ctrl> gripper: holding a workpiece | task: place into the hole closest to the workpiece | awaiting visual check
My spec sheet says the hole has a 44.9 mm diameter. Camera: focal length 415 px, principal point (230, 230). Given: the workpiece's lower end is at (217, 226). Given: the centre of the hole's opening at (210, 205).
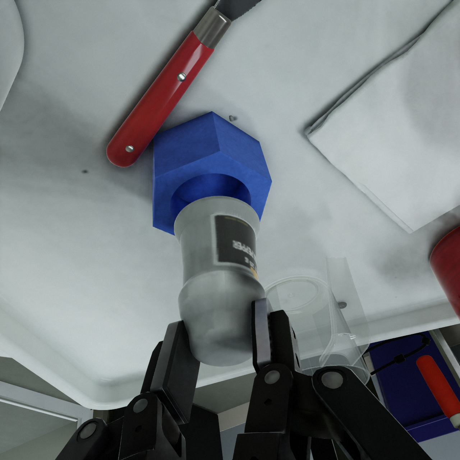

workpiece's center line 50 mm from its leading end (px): (222, 309)
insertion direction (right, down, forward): [-0.14, -0.72, 0.68]
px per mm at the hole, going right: 1.8
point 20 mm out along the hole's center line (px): (215, 231)
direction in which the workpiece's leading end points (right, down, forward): [-0.07, -0.73, 0.68]
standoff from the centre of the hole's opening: 19 mm
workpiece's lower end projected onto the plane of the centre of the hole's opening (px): (213, 202)
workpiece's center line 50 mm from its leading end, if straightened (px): (230, 308)
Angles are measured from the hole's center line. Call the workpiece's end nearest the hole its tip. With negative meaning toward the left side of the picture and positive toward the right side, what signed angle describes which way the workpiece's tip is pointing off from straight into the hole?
+4°
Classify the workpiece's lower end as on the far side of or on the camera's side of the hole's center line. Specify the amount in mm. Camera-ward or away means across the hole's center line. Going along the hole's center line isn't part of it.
camera's side, 2 mm
